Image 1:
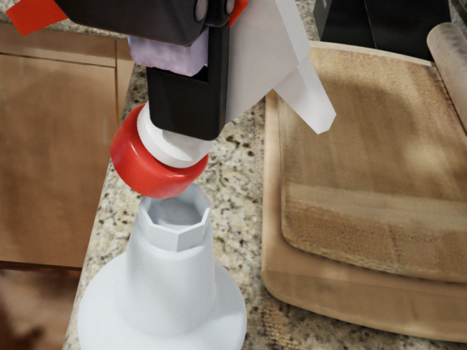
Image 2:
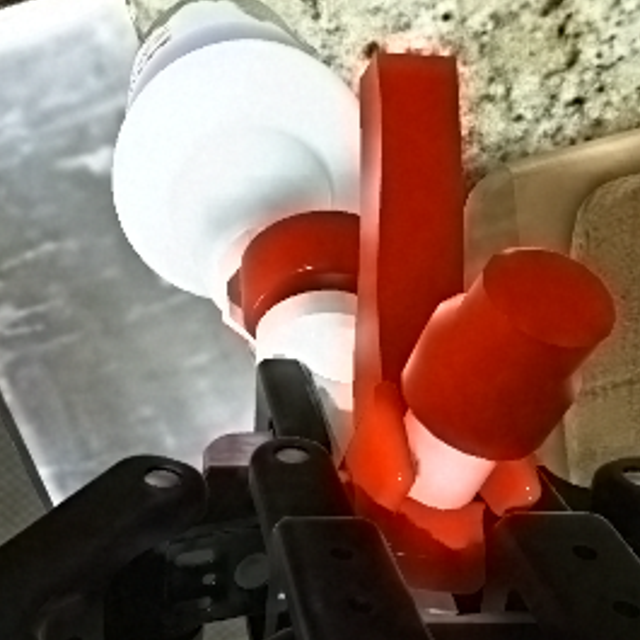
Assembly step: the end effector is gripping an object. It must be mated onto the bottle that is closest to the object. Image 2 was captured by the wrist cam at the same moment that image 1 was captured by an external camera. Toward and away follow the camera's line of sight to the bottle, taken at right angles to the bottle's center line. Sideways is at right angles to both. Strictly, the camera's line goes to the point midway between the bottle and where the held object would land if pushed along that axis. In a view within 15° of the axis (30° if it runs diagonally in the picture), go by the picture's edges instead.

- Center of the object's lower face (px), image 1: (153, 158)
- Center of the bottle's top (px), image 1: (175, 204)
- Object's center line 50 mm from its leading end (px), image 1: (221, 78)
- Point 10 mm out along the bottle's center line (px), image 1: (177, 186)
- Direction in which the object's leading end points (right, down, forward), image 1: [-0.53, 0.46, 0.72]
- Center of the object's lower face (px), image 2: (317, 265)
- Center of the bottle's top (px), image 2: (276, 295)
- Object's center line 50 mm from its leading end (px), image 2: (342, 472)
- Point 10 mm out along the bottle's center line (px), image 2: (281, 314)
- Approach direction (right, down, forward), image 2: [0.00, -0.46, 0.89]
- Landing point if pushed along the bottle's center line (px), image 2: (308, 243)
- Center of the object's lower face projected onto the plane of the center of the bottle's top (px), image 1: (152, 181)
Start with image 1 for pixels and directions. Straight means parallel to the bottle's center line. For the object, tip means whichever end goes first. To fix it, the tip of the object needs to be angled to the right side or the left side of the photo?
It needs to be angled to the right side.
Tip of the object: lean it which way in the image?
Right
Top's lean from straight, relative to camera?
11° toward the camera.
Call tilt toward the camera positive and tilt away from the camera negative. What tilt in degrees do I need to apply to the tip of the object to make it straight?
+11°
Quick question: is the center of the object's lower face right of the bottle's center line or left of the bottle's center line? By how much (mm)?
Left, 10 mm
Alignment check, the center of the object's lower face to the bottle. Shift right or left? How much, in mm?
Right, 10 mm
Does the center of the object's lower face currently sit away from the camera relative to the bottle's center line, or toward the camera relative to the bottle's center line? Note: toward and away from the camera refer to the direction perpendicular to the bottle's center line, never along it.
Away
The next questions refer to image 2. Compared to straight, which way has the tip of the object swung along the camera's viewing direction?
Toward the camera
